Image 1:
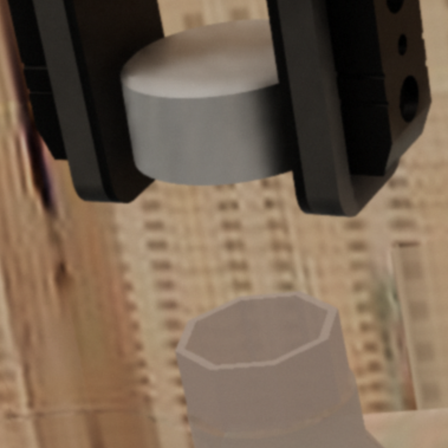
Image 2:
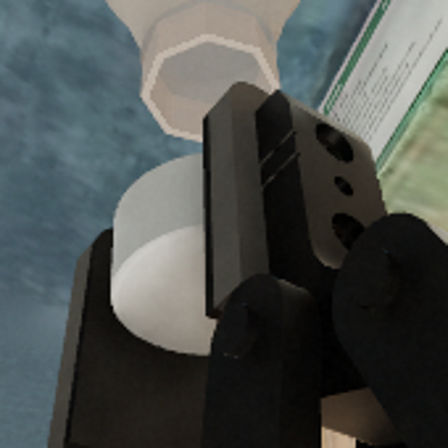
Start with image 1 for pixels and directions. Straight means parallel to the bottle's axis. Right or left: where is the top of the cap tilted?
right

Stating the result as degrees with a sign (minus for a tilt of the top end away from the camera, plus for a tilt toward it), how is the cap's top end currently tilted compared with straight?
-2°

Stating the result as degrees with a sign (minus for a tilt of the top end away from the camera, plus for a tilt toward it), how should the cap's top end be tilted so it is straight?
+2°

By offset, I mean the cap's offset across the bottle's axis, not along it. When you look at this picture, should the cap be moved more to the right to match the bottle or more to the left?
left
